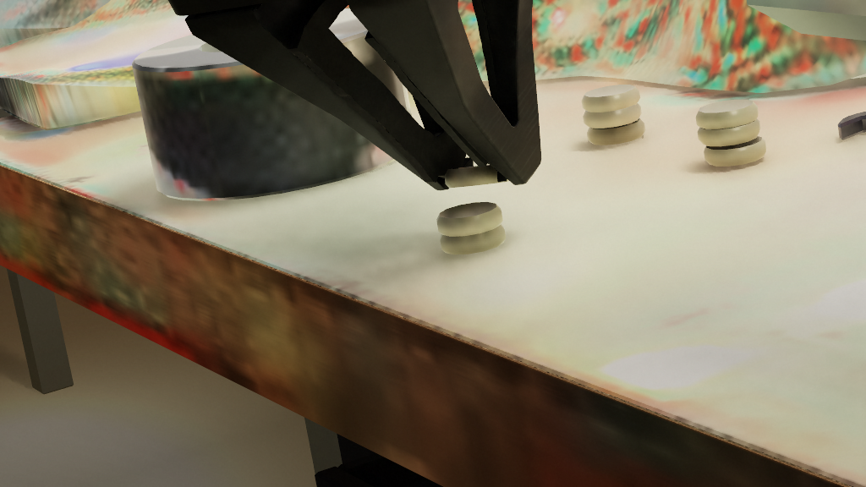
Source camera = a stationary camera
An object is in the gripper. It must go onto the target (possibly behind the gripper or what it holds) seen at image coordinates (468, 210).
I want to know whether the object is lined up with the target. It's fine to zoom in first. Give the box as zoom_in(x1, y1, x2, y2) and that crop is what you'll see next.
zoom_in(390, 130, 570, 310)
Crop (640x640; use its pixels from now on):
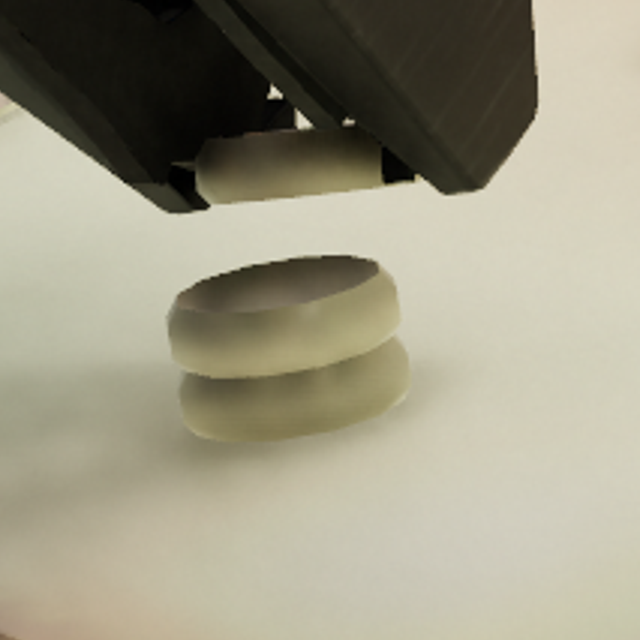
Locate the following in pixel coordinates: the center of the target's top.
(278, 284)
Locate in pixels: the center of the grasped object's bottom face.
(317, 193)
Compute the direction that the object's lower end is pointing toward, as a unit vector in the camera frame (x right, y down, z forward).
[0.11, 0.99, 0.04]
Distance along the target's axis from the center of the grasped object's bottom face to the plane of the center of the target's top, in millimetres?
4.4 mm
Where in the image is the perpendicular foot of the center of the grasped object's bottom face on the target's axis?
(267, 222)
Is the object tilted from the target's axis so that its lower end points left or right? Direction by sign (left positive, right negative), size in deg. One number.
3
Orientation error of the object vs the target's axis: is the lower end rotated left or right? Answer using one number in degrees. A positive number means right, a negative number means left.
-3
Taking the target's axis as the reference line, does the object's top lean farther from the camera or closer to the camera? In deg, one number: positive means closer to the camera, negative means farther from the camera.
-11
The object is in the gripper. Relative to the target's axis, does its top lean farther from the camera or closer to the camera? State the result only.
farther
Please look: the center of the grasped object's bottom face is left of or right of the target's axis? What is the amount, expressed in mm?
right, 3.7 mm
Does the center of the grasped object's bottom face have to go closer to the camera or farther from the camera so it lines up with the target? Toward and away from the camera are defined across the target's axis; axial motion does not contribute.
closer
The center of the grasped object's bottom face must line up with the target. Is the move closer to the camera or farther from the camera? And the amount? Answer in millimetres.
closer, 6.4 mm
